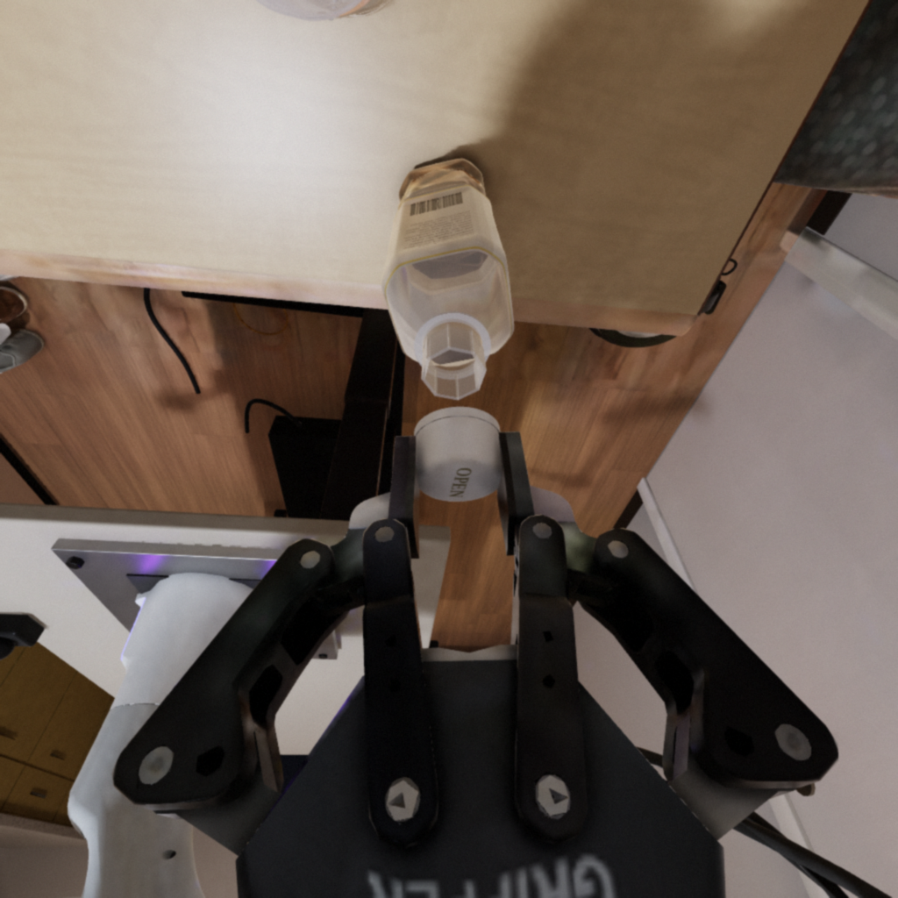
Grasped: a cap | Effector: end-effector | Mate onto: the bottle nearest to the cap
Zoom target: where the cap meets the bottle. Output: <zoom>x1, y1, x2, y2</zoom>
<zoom>330, 260, 580, 510</zoom>
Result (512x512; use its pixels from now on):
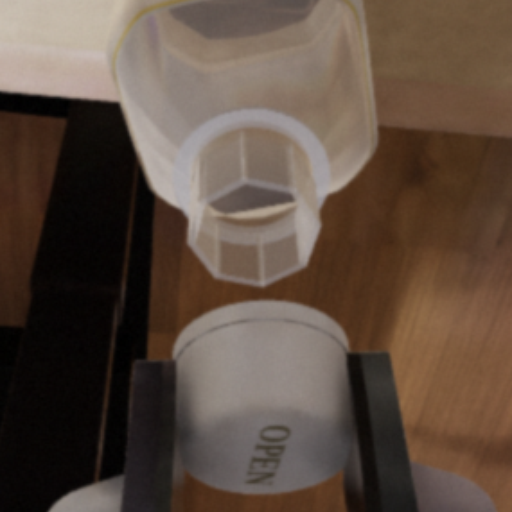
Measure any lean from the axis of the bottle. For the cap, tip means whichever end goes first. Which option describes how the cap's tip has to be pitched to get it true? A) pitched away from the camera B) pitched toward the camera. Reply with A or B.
A
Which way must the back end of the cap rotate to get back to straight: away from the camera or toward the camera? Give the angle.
Toward the camera, 11°
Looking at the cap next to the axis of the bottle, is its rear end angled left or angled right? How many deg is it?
0 degrees
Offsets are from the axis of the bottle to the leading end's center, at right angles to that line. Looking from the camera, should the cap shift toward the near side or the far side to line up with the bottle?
Near side
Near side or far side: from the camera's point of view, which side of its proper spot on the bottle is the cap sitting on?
Far side
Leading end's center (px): x=260, y=354
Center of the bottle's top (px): x=253, y=235
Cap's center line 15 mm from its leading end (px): x=264, y=426
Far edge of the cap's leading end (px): x=262, y=401
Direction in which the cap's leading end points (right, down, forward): [-0.03, -0.83, 0.56]
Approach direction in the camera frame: [-0.02, -0.70, 0.71]
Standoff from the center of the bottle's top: 26.4 mm
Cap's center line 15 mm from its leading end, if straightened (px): x=263, y=415
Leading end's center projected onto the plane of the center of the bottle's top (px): x=256, y=264
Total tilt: 11 degrees
